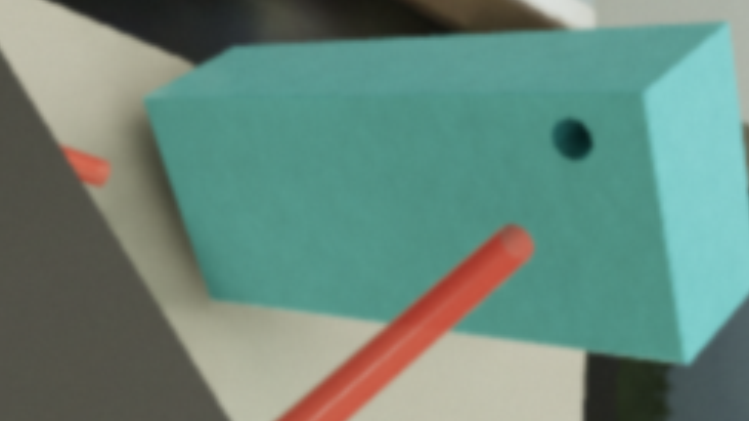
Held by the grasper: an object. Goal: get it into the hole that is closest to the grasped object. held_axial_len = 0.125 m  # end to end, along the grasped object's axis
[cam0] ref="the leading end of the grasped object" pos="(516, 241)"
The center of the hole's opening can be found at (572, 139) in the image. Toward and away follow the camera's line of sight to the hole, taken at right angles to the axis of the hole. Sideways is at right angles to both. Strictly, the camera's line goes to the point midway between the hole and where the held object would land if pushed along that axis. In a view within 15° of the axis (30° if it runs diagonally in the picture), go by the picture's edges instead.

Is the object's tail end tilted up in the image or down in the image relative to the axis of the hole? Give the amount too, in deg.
0°
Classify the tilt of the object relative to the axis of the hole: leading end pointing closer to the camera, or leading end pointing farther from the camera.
Closer
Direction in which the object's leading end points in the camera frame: [0.65, -0.54, 0.53]
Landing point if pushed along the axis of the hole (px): (612, 158)
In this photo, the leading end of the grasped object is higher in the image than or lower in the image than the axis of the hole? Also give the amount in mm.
Lower, 6 mm
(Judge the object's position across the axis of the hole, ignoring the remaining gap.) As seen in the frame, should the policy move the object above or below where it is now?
Above
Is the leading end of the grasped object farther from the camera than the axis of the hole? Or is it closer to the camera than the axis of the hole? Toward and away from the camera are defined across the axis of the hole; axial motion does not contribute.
Closer
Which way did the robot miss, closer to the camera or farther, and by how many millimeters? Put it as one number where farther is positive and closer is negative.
-3 mm
